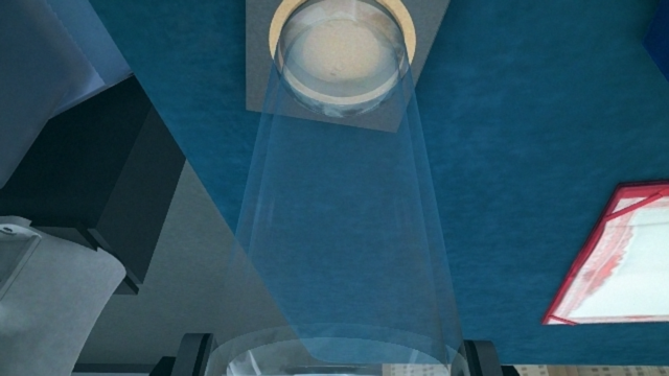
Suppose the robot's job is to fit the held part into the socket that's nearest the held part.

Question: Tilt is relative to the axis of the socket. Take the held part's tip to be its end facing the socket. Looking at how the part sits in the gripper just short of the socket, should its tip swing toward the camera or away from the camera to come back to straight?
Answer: Its tip should swing 5° toward the camera.

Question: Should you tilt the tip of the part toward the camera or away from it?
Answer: toward

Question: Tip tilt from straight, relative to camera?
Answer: 5° away from the camera.

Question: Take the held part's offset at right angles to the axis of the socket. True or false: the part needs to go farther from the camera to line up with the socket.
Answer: True
